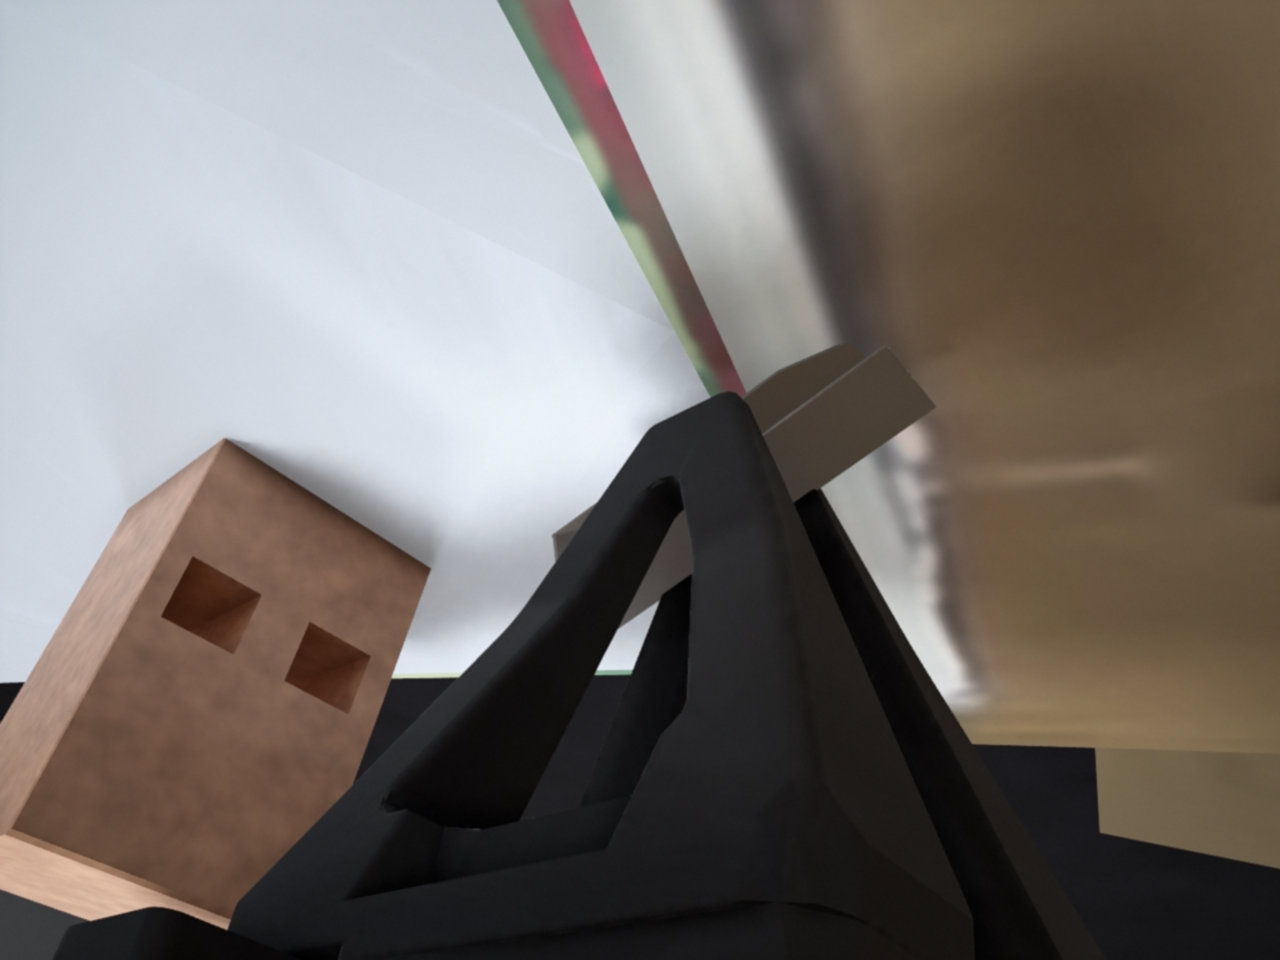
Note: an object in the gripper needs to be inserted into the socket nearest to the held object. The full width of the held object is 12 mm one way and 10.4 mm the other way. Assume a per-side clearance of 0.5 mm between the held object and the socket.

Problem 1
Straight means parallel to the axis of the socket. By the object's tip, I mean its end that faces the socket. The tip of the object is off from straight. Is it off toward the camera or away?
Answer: toward

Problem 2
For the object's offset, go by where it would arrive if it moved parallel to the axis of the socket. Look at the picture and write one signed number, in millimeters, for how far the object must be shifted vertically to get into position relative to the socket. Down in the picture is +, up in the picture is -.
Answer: -1.6 mm

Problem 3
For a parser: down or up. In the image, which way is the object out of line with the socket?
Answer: down

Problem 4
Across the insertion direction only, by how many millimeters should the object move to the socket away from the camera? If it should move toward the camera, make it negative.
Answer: -2.8 mm

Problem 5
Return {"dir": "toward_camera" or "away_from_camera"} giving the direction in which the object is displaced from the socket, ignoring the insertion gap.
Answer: {"dir": "away_from_camera"}

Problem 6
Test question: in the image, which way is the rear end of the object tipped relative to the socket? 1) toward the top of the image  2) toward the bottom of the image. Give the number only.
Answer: 1

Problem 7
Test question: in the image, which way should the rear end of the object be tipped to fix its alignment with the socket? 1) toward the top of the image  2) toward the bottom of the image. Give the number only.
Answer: 2
